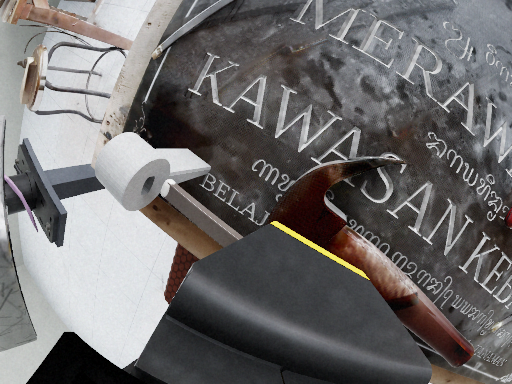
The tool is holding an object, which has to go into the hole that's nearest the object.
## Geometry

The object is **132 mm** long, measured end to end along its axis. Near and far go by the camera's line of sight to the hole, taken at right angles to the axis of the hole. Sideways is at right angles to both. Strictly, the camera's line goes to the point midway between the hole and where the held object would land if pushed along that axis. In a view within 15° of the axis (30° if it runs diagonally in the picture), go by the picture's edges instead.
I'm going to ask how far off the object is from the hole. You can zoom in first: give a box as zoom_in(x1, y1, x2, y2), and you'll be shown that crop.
zoom_in(120, 130, 220, 230)
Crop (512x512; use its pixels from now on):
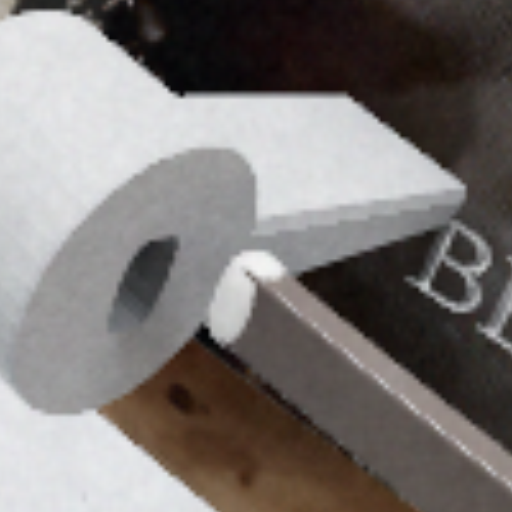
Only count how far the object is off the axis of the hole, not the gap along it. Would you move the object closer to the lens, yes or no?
No
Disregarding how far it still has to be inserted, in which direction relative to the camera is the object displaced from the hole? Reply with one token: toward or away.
toward
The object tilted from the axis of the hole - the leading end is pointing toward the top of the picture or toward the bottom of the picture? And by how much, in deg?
0°
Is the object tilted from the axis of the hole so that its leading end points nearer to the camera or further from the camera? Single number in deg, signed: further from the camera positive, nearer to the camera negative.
2
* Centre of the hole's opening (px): x=142, y=286
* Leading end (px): x=229, y=286
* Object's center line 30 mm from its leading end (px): x=472, y=489
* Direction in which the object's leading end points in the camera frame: [-0.80, -0.58, 0.16]
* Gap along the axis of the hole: 8.5 mm
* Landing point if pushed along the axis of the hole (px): x=169, y=234
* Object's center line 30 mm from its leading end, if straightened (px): x=473, y=491
